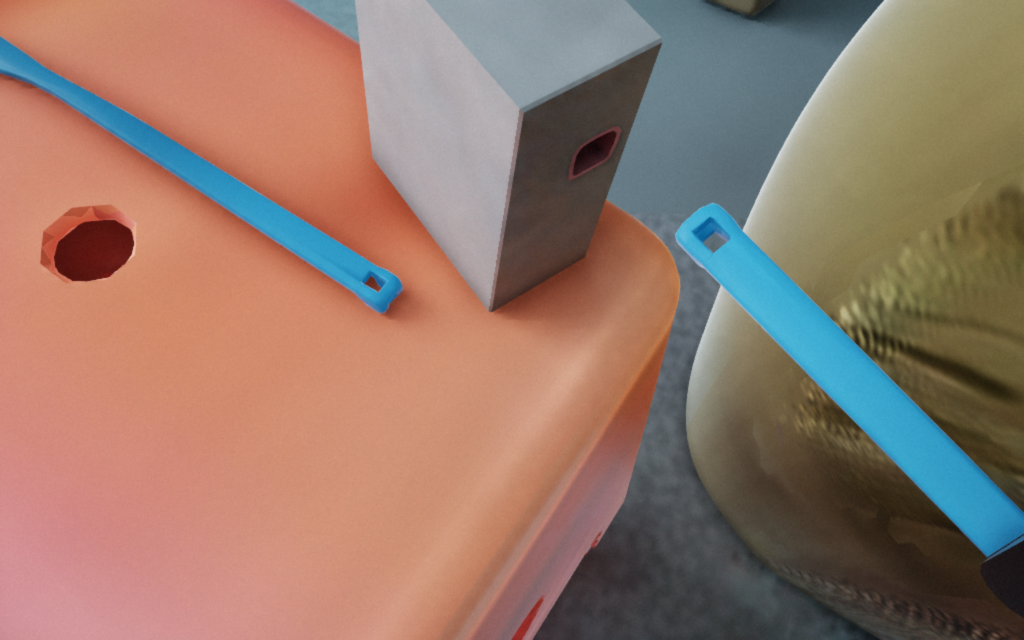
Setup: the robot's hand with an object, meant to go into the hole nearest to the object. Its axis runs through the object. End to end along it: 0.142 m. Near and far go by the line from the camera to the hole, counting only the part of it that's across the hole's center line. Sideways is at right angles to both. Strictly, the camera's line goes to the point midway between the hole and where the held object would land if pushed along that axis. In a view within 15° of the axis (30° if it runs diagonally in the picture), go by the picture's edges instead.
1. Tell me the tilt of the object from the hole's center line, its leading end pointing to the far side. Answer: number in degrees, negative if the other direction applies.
7.2
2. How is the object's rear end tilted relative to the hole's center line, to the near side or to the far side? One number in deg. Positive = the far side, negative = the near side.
-7.2
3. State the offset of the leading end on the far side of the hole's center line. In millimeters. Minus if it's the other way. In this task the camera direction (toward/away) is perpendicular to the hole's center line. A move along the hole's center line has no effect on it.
-10.6
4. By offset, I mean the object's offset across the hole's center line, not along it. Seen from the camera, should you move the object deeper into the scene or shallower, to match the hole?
Deeper
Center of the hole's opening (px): [594, 152]
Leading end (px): [691, 219]
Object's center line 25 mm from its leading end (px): [802, 332]
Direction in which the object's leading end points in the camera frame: [-0.55, -0.72, 0.42]
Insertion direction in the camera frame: [-0.58, -0.76, 0.30]
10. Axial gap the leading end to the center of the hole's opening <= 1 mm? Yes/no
No
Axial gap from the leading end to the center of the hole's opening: 24.6 mm
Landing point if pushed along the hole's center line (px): [597, 115]
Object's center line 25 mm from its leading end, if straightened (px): [799, 338]
